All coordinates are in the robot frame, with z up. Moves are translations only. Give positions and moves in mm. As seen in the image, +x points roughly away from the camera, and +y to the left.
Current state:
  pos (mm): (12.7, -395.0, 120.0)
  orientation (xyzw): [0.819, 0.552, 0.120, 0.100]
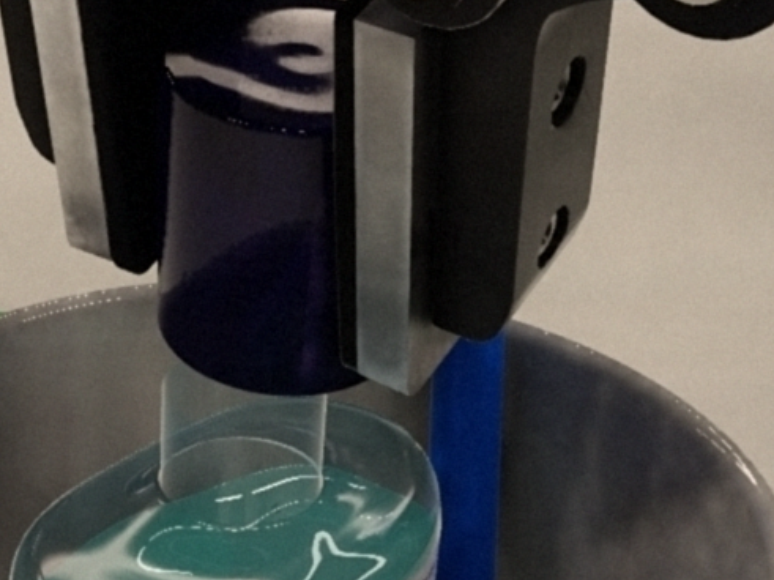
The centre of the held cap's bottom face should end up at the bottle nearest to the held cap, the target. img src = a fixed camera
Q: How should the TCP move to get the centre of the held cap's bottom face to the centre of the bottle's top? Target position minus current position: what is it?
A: (0.2, 3.4, -17.3)
